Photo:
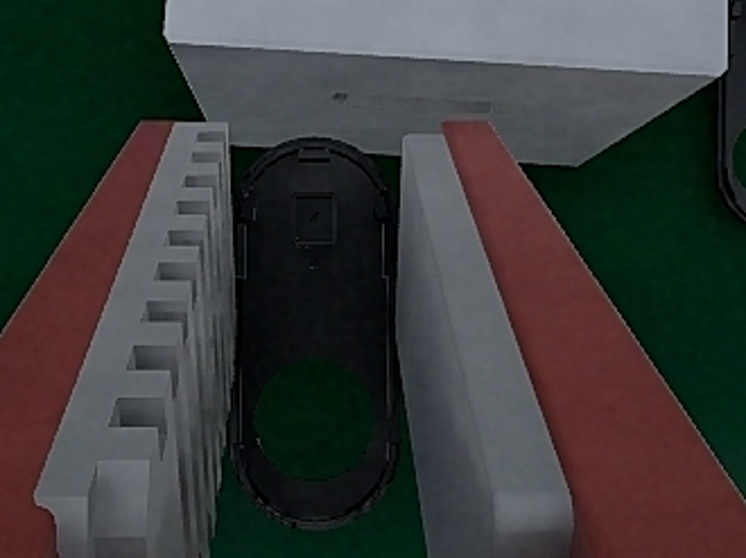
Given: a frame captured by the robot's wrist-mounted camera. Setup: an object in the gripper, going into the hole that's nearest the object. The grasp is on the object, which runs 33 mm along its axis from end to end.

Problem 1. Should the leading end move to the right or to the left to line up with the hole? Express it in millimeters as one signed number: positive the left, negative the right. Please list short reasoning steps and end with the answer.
Leading end at [313, 136], hole at [411, 104]
Gap along the axis ≈ 5.2 mm
Pushed straight in, it lands at [317, 76]
Its miss has a component of 94.8 px to the left
Scale that way ≈ 11.11 px/mm
Offset = 94.8 / 11.11 = 8.5 mm
Final answer: -8.5

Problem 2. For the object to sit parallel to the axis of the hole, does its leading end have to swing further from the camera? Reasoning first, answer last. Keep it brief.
Leading end at [313, 136]
30 mm back along its center line: [314, 496]
If it were straight, that would be at [291, 497]
The difference has a component of 1.8 px further from the camera
At about 2.17 px/mm, that's 1.8 / 2.17 = 0.8 mm
Its back end leans asin(0.8 / 30) = 2° that way, so its leading end points nearer to the camera
Final answer: yes

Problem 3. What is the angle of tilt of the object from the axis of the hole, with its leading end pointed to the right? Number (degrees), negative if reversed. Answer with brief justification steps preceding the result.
Leading end at [313, 136]
30 mm back along its center line: [314, 496]
If it were straight, that would be at [291, 497]
The difference has a component of 22.9 px to the right
At about 12.23 px/mm, that's 22.9 / 12.23 = 1.9 mm
Its back end leans asin(1.9 / 30) = 4° that way, so its leading end points to the left
Final answer: -4

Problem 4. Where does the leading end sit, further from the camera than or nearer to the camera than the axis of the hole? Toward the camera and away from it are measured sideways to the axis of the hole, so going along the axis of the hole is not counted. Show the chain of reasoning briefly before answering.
Leading end at [313, 136], hole at [411, 104]
Gap along the axis ≈ 5.2 mm
Pushed straight in, it lands at [317, 76]
Its miss has a component of 22.8 px nearer to the camera
Scale that way ≈ 2.85 px/mm
Offset = 22.8 / 2.85 = 8.0 mm
Final answer: nearer

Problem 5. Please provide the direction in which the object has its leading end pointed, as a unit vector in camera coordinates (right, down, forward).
[0.00, -0.99, 0.10]

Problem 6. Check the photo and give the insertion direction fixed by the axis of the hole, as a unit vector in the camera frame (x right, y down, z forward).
[0.06, -0.99, 0.13]
